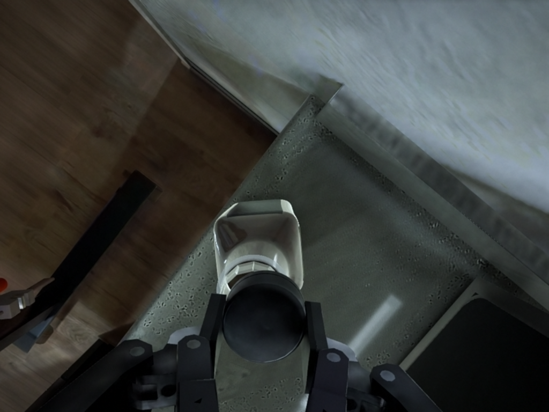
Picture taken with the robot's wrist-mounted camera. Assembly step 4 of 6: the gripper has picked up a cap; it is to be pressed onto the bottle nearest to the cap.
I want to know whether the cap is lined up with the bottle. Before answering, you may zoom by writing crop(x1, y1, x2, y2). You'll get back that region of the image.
crop(170, 200, 340, 370)
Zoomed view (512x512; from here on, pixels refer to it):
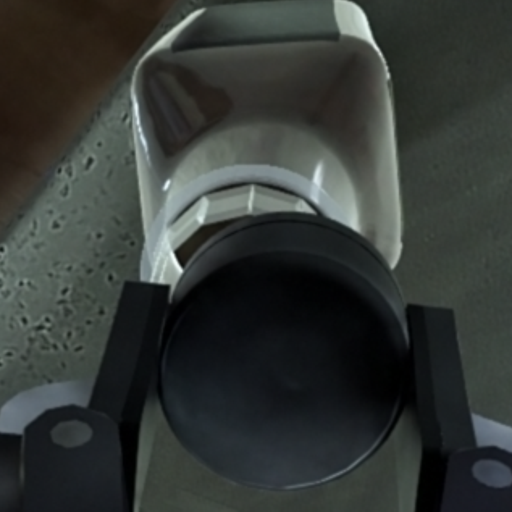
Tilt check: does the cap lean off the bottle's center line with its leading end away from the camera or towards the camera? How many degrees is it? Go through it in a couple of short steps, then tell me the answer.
If it were straight, the cap would be seen about 20° from end-on
It's seen about 25° from end-on
Its back end leans 25 - 20 = 5° away from the camera, so its leading end points towards the camera
=> 5° towards
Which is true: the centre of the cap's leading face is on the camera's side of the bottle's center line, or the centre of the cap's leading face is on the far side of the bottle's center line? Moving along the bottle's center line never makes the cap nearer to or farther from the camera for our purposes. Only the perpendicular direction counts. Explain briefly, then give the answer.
Leading end at (286, 324), bottle at (246, 306)
Gap along the axis ≈ 3.3 mm
Pushed straight on, it lands at (287, 317)
Its miss has a component of 7.0 px away from the camera
Scale that way ≈ 5.94 px/mm
Offset = 7.0 / 5.94 = 1.2 mm
=> far side
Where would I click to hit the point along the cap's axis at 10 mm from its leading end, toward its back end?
(285, 353)
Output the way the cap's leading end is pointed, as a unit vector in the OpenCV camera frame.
[0.00, -0.19, 0.98]
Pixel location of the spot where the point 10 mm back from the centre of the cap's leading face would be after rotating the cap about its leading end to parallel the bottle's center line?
(285, 348)
